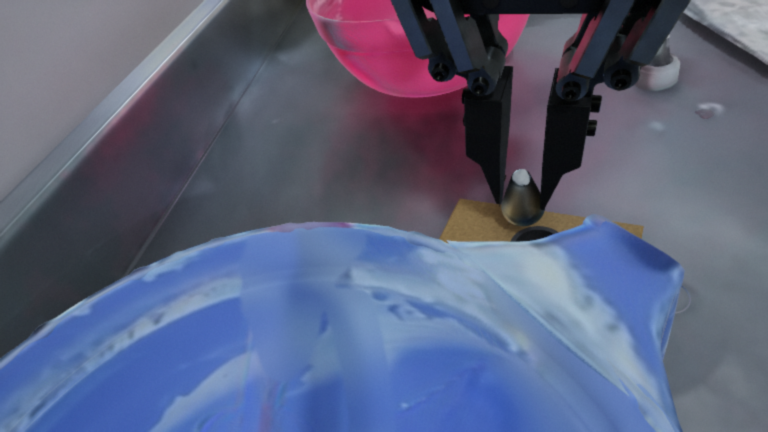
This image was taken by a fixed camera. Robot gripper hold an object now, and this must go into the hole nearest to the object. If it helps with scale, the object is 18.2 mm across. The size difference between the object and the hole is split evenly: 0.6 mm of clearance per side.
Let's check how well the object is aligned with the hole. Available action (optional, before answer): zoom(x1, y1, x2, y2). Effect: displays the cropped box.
zoom(430, 110, 660, 340)
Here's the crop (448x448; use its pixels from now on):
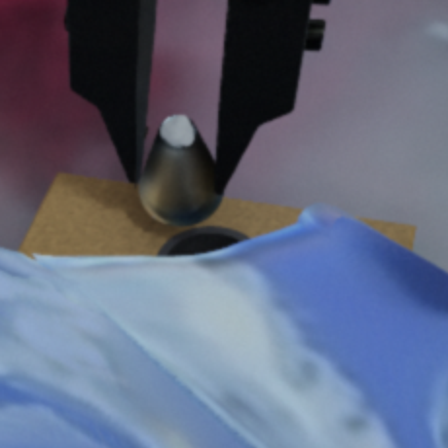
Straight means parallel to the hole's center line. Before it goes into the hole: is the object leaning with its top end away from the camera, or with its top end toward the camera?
toward
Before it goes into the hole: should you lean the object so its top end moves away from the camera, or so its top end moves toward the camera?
away
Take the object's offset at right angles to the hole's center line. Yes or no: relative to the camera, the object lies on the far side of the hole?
Yes
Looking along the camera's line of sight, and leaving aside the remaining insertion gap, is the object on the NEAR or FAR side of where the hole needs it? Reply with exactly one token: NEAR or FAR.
FAR
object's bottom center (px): (181, 188)
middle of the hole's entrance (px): (209, 265)
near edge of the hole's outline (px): (212, 300)
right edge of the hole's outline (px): (256, 263)
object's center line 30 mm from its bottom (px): (177, 128)
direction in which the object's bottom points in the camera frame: [0.28, 0.37, 0.88]
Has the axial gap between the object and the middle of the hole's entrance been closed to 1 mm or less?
no
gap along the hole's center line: 12.3 mm
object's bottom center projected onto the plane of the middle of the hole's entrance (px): (183, 226)
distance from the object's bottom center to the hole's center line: 13.3 mm
